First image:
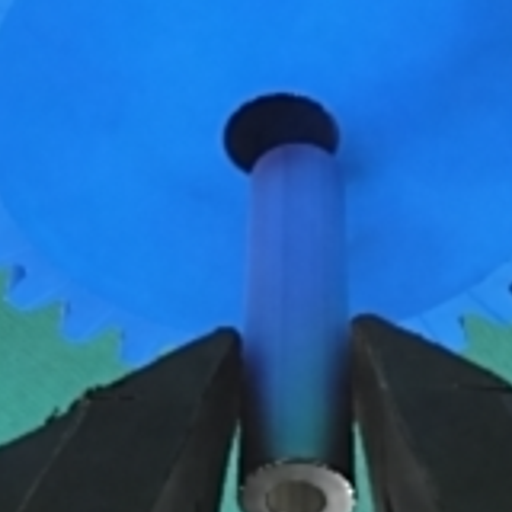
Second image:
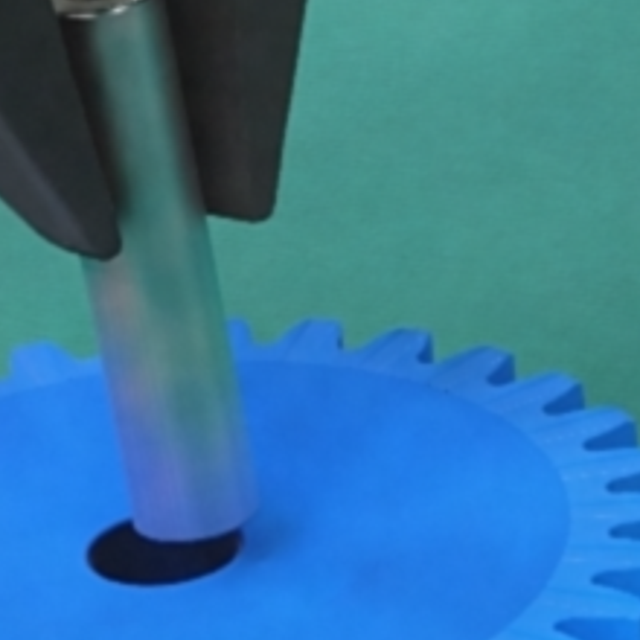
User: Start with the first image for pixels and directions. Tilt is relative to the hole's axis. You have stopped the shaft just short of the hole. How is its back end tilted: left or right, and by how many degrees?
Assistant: Left, 2°

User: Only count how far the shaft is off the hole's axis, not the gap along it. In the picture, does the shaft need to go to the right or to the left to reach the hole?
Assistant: It needs to go to the left.

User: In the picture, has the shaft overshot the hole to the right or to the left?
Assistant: It has overshot to the right.

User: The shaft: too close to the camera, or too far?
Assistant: Too far

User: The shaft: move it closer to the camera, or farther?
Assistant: Closer

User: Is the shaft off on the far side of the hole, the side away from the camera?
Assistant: Yes

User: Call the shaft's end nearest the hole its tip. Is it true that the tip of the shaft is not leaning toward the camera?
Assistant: Yes

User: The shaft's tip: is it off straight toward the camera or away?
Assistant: Away, by 5°.

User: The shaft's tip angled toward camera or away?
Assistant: away
